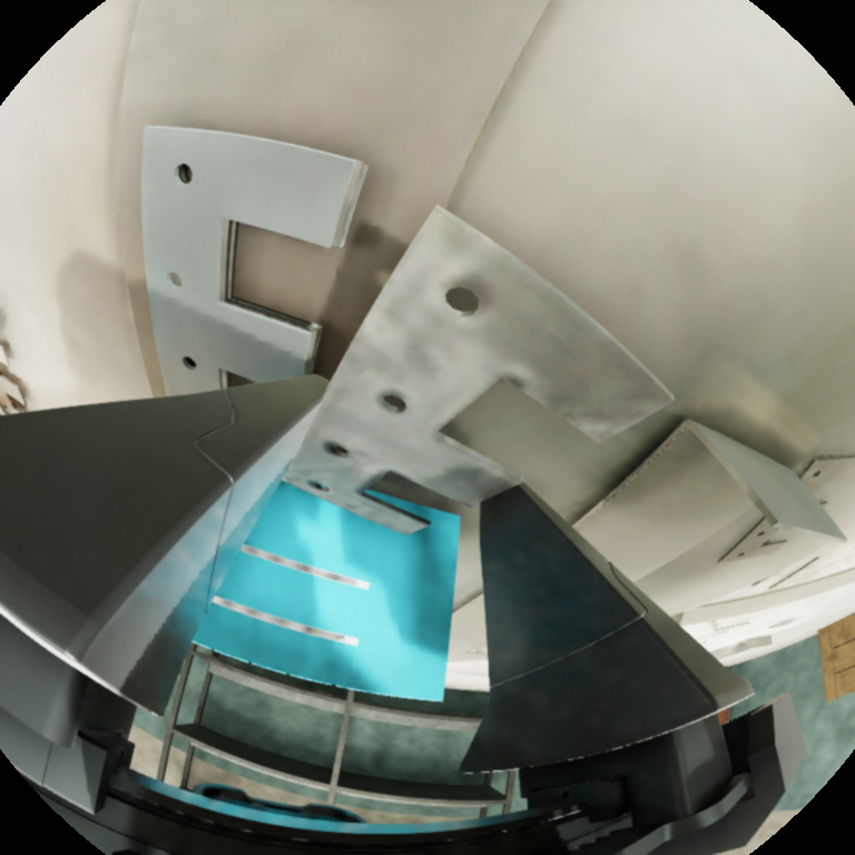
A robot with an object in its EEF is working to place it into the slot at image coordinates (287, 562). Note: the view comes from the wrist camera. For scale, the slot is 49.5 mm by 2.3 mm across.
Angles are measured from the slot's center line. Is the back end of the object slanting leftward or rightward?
It slants rightward.
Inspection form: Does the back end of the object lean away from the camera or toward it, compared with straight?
The back end leans 7° toward the camera.
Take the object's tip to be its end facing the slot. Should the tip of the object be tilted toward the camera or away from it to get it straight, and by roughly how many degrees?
Toward the camera, 7°
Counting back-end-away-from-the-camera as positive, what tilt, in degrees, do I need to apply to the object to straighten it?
7 degrees
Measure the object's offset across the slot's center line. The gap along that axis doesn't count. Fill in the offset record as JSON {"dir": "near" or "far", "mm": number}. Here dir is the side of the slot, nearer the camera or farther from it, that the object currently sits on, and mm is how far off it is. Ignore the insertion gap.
{"dir": "far", "mm": 22.6}
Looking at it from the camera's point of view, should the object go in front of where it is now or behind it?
front
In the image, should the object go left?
Yes
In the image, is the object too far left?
No
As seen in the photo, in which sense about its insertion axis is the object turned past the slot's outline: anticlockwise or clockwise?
clockwise
